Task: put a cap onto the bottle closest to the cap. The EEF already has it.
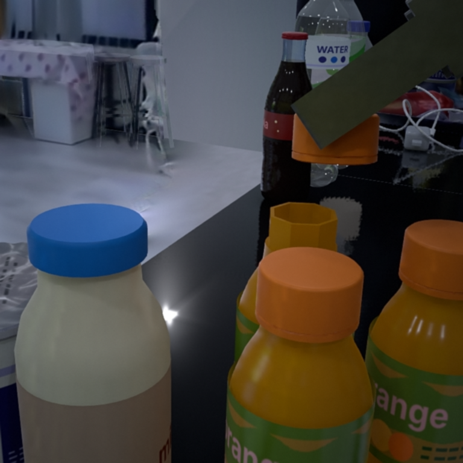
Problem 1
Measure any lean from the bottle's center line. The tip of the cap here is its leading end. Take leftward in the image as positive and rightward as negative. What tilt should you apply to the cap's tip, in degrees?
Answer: 2°
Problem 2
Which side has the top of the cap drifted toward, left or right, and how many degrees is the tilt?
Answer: Left, 2°
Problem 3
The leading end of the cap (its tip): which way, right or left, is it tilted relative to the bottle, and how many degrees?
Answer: Right, 2°
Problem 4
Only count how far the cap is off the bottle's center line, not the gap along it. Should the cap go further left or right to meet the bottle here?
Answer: left
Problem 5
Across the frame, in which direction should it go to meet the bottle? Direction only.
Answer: left
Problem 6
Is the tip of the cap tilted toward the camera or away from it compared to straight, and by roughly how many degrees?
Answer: Toward the camera, 8°
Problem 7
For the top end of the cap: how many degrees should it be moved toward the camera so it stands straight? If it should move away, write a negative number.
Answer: +8°
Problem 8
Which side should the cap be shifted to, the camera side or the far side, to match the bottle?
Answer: The camera side, 9.5 mm.
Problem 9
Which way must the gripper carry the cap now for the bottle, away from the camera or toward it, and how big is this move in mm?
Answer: Toward the camera, 9.5 mm.
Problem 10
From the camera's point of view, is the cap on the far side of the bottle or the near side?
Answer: The far side
